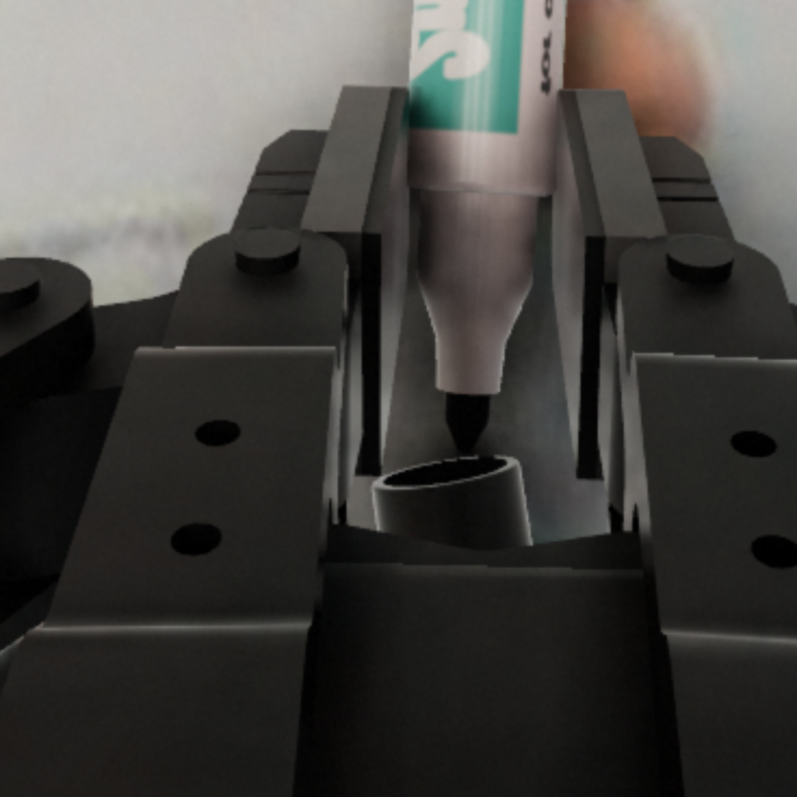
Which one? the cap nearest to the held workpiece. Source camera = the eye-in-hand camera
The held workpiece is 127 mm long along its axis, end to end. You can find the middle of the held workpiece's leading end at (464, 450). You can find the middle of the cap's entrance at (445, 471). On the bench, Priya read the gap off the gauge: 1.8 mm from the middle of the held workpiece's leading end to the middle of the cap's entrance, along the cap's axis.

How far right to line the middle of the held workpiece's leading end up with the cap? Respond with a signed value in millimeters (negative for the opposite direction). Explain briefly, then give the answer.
Leading end at (464, 450), cap at (445, 471)
Gap along the axis ≈ 1.8 mm
Pushed straight in, it lands at (467, 468)
Its miss has a component of 22.3 px right
Scale that way ≈ 9.84 px/mm
Offset = 22.3 / 9.84 = 2.3 mm
So: -2.3

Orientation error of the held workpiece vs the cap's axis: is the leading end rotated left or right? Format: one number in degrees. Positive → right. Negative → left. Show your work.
Leading end at (464, 450)
30 mm back along its center line: (481, 152)
If it were straight, that would be at (422, 155)
The difference has a component of 58.9 px right
At about 9.48 px/mm, that's 58.9 / 9.48 = 6.2 mm
Its tail end leans asin(6.2 / 30) = 12° that way, so its leading end points left
So: -12

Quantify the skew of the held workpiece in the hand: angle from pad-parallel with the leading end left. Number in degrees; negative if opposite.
2
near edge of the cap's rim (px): (446, 483)
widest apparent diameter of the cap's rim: 126 px
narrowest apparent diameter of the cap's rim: 21 px
